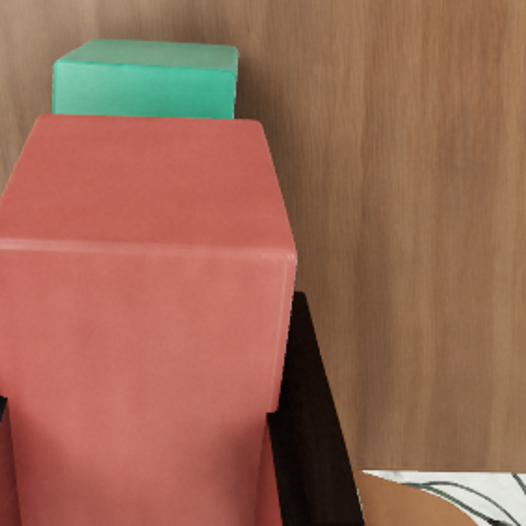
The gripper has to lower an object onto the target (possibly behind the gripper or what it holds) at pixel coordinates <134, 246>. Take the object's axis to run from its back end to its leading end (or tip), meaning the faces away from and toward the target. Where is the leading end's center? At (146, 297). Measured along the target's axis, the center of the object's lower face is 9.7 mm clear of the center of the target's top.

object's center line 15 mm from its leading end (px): (140, 373)
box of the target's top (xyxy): [47, 58, 239, 415]
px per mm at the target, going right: 6.2
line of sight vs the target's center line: 26 degrees
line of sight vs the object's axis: 39 degrees
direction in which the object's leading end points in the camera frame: [0.07, -0.44, 0.90]
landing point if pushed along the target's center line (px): (155, 268)
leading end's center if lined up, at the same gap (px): (123, 273)
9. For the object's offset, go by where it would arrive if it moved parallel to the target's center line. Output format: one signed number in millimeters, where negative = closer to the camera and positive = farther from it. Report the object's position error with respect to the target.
2.5
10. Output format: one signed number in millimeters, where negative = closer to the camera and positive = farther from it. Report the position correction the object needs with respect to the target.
-2.5
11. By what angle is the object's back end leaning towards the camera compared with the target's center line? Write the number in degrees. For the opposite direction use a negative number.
-8
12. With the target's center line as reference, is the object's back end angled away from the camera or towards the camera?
away
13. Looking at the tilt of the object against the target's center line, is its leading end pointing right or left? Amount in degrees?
9 degrees left
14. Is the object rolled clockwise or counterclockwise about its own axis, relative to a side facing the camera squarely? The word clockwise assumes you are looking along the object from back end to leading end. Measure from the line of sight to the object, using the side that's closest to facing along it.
counterclockwise
